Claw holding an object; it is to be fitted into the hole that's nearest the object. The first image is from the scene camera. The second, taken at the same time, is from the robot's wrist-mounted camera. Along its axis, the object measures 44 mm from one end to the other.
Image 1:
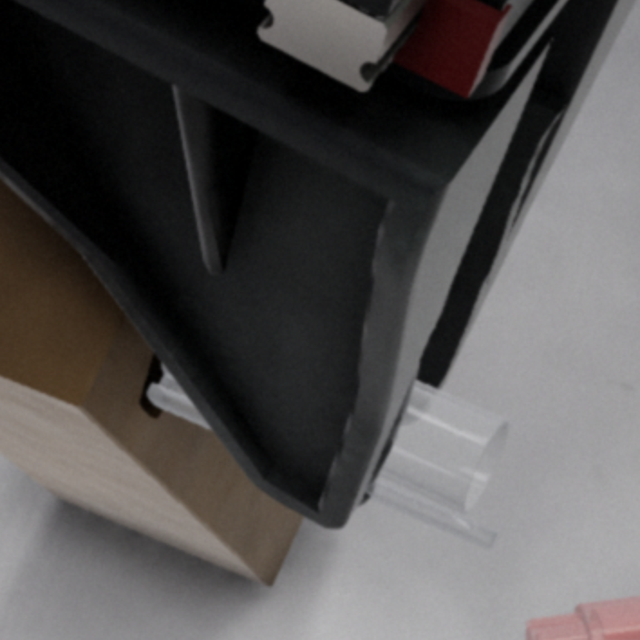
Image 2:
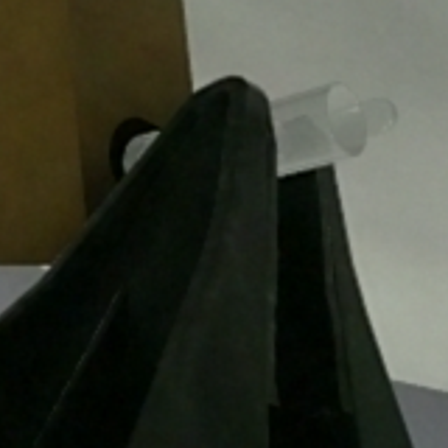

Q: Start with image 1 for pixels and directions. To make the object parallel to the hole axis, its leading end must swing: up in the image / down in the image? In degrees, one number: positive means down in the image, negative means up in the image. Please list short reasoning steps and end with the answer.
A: Leading end at [179, 345]
30 mm back along its center line: [403, 446]
If it were straight, that would be at [406, 429]
The difference has a component of 16.6 px down in the image
At about 8.77 px/mm, that's 16.6 / 8.77 = 1.9 mm
Its tail end leans asin(1.9 / 30) = 4° that way, so its leading end points up in the image
So: 4

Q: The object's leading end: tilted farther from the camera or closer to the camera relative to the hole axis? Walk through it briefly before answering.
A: Leading end at [179, 345]
30 mm back along its center line: [403, 446]
If it were straight, that would be at [406, 429]
The difference has a component of 4.2 px farther from the camera
At about 2.44 px/mm, that's 4.2 / 2.44 = 1.7 mm
Its tail end leans asin(1.7 / 30) = 3° that way, so its leading end points closer to the camera
So: Closer

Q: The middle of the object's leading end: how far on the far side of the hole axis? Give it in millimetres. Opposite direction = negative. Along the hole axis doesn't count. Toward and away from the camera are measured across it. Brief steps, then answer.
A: Image 1: leading end at [179, 345], hole at [179, 346]
Image 2: leading end at [153, 168], hole at [148, 158]
Let g be the gap along the axis, d the offset away from image 1's camera, and s the offset downward in image 1
s ≈ -0.1 mm
In image 1 it looks -0.1 mm out along the axis: 0.92 g + 0.4 d = -0.1
In image 2 it looks 1.9 mm across the axis (down is positive): -0.99 d - 0.14 s = 1.9
Solving: g = 0.7 mm, d = -1.9 mm
So: -1.9

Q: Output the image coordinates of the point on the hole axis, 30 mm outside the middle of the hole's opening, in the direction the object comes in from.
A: [404, 429]

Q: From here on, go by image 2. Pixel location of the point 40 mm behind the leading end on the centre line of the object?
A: [355, 118]

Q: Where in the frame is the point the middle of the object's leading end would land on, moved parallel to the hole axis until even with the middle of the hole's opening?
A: [150, 169]

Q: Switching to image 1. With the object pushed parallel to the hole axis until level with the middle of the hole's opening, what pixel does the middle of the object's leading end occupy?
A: [173, 343]
